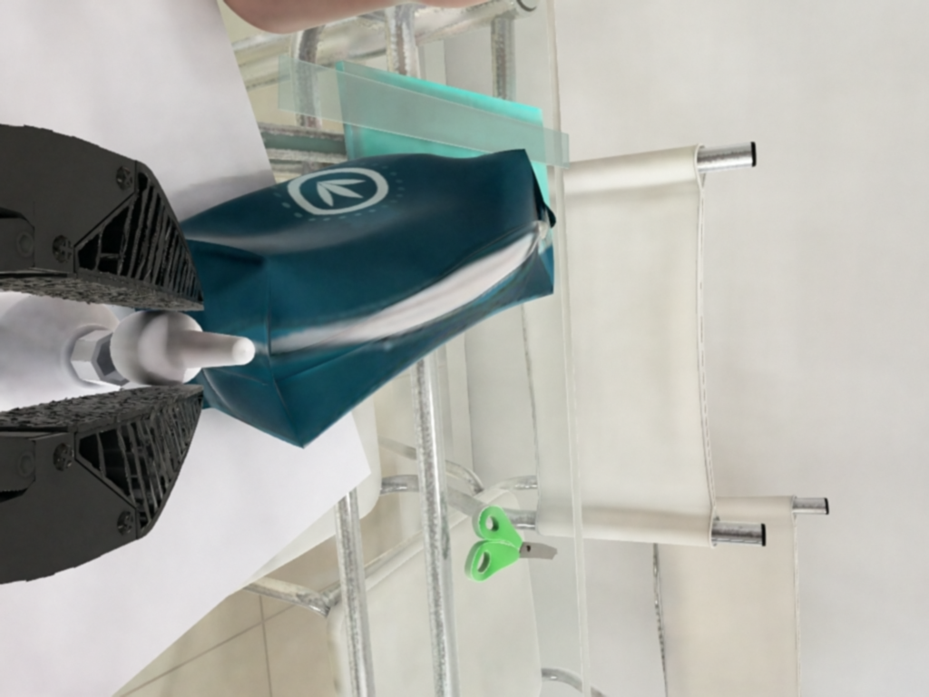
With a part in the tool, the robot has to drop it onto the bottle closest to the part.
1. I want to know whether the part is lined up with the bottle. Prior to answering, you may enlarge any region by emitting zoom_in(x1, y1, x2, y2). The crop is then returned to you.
zoom_in(30, 260, 260, 490)
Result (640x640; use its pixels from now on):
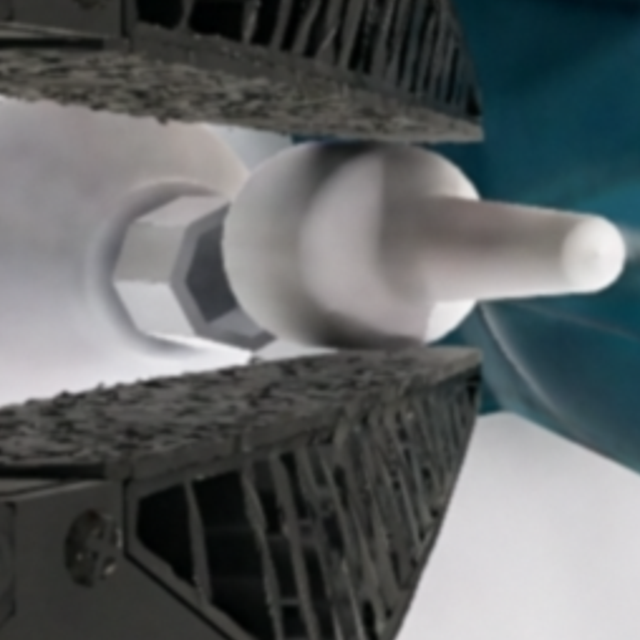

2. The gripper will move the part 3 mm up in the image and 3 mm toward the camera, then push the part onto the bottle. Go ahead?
No. That move goes the wrong way. Move the part 3 mm down in the image and 3 mm toward the camera. Then slide it straight on.

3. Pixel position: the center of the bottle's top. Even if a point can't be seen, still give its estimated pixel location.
(247, 275)

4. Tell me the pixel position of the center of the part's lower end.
(318, 244)

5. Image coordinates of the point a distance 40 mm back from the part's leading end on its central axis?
(582, 253)

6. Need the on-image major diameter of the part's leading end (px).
206 px

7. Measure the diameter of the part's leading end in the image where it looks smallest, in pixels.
194 px

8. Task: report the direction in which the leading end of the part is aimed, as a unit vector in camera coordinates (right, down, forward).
[-0.80, -0.02, 0.60]

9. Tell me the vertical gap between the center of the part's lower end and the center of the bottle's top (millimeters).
8 mm

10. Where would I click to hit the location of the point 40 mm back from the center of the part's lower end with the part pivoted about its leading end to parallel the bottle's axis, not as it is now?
(576, 255)

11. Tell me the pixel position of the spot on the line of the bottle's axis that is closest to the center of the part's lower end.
(288, 278)

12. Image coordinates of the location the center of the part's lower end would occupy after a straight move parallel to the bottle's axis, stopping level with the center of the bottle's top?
(277, 242)
